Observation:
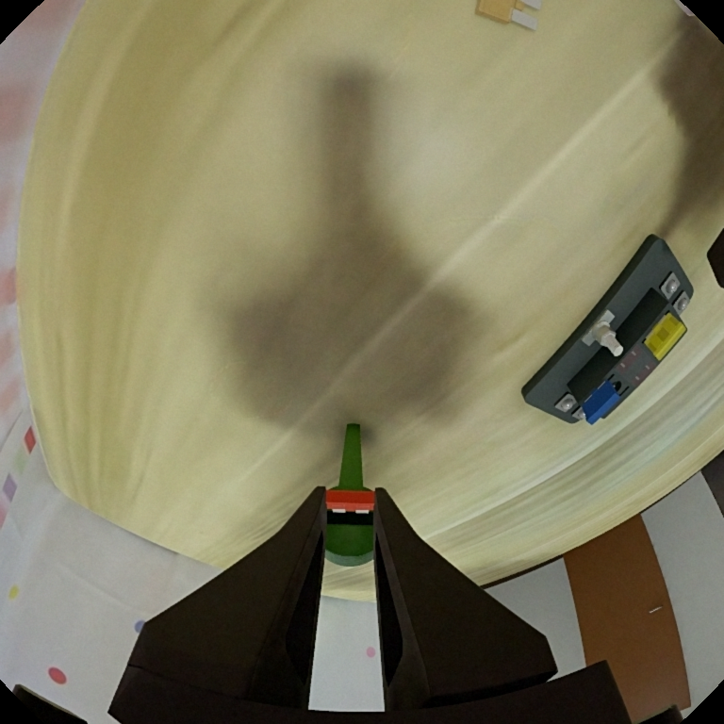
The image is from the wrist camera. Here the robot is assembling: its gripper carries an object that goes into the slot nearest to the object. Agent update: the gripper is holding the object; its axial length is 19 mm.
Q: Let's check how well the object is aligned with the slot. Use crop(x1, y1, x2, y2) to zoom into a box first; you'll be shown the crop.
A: crop(300, 470, 400, 570)
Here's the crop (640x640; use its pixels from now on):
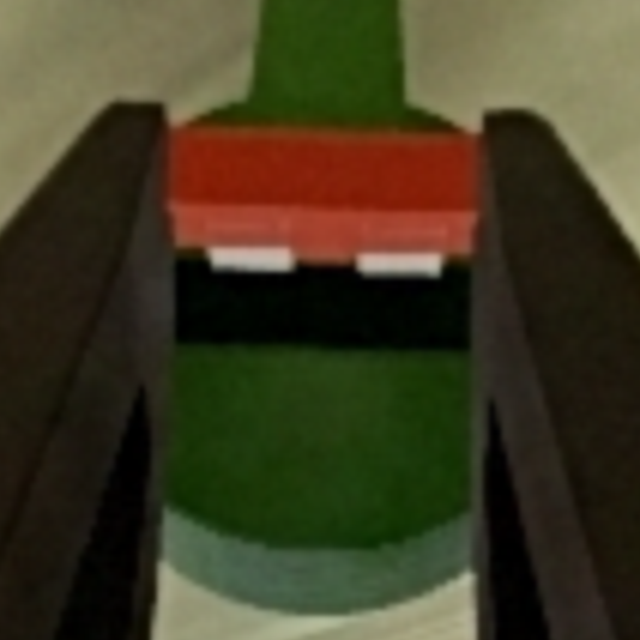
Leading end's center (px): (325, 267)
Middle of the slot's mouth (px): (319, 306)
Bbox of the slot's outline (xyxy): [156, 259, 480, 350]
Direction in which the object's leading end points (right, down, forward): [-0.02, 0.66, 0.75]
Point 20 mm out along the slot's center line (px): (316, 157)
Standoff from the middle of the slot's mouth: 6.3 mm
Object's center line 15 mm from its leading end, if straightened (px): (323, 150)
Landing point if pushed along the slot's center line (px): (326, 309)
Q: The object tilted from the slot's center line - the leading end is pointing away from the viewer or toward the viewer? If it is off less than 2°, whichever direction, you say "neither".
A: Away
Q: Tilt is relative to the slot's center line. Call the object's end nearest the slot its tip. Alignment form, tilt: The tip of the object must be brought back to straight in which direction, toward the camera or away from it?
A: The tip must be brought back 9.9° toward the camera.
